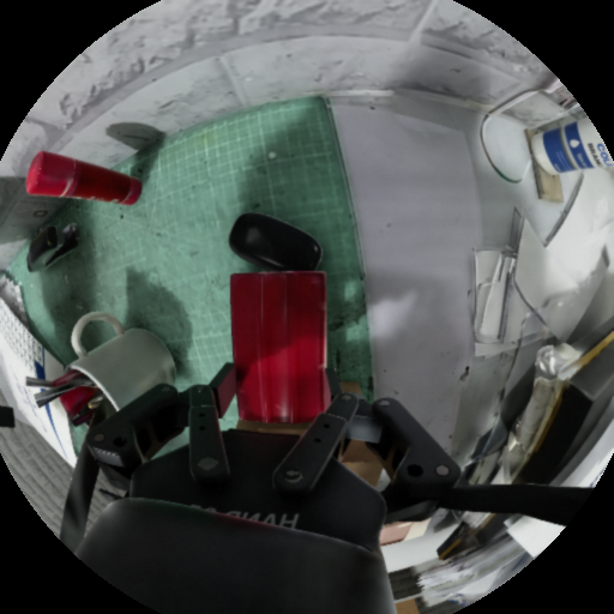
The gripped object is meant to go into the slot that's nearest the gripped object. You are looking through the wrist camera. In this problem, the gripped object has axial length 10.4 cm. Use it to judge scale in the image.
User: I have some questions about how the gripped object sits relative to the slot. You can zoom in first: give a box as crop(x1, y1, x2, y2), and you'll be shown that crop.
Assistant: crop(160, 190, 450, 480)
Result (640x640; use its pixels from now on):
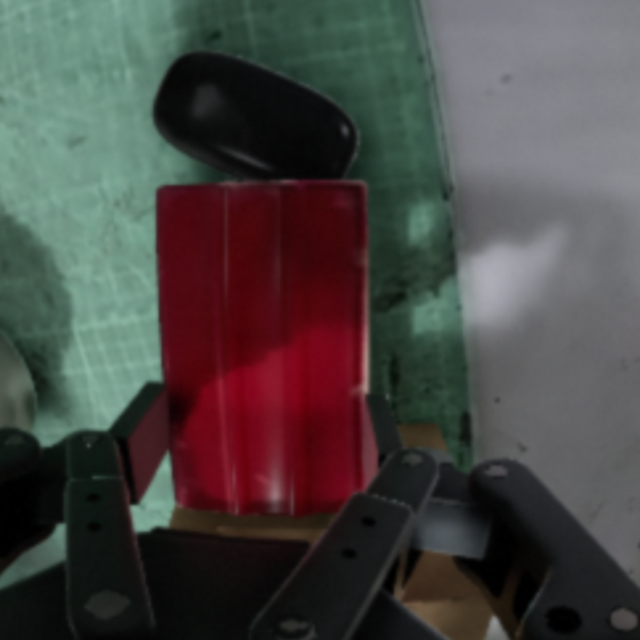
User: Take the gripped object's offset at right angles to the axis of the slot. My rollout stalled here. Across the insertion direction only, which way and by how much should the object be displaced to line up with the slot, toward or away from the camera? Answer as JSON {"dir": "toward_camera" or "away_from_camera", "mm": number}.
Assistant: {"dir": "toward_camera", "mm": 3.6}
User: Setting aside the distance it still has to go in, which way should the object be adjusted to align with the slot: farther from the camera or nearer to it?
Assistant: Nearer
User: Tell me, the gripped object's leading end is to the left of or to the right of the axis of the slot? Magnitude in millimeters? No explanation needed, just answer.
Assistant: Left, 14.0 mm
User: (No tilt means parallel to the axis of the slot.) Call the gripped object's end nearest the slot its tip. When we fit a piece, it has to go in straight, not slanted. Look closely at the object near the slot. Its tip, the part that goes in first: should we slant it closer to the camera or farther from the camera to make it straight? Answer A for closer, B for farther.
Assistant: B
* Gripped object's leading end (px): [268, 514]
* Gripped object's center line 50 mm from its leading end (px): [261, 367]
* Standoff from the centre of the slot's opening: 8.1 mm
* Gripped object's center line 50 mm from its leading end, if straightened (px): [260, 379]
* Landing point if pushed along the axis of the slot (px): [270, 531]
